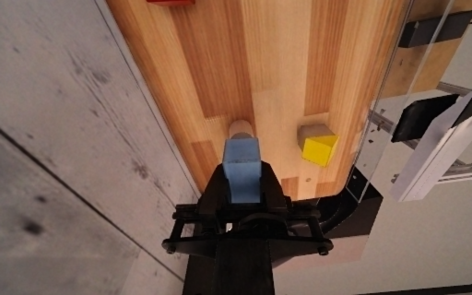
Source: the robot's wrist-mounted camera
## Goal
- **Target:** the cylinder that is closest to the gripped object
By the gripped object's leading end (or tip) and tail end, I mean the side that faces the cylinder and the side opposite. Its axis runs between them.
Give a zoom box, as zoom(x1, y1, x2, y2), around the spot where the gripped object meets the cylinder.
zoom(180, 120, 280, 220)
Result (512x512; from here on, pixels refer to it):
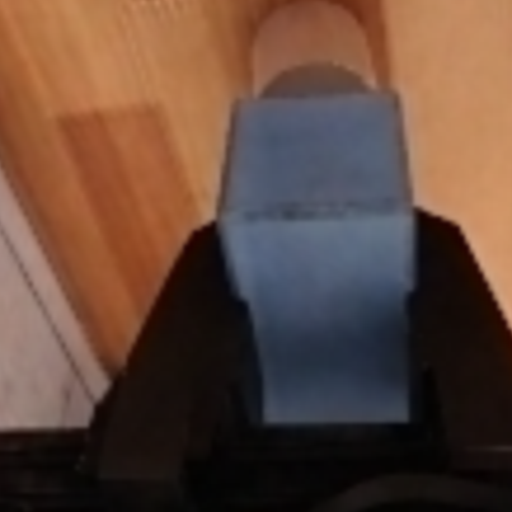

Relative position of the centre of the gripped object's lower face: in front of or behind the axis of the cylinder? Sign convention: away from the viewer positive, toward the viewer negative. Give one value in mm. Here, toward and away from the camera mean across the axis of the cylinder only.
-0.2

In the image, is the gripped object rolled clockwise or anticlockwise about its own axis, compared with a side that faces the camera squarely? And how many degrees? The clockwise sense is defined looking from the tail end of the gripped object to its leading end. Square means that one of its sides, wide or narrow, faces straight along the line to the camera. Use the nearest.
Anticlockwise, 4°

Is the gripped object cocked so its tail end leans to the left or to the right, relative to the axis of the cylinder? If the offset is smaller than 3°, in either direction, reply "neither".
Left

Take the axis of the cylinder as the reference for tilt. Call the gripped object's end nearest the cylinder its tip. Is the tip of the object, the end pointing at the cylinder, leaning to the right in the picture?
Yes

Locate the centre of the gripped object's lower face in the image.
(327, 222)

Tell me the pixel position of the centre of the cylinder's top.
(317, 117)

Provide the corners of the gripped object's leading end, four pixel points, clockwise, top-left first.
(231, 95), (401, 85), (404, 323), (271, 328)

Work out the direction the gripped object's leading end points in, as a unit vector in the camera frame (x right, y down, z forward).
[0.04, -0.62, 0.78]

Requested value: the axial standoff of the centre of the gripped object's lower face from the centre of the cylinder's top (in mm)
34.7 mm

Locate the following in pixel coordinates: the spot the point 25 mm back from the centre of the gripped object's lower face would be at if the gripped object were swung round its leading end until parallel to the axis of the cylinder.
(339, 325)

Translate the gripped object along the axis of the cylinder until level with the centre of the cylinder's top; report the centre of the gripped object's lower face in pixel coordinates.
(316, 116)
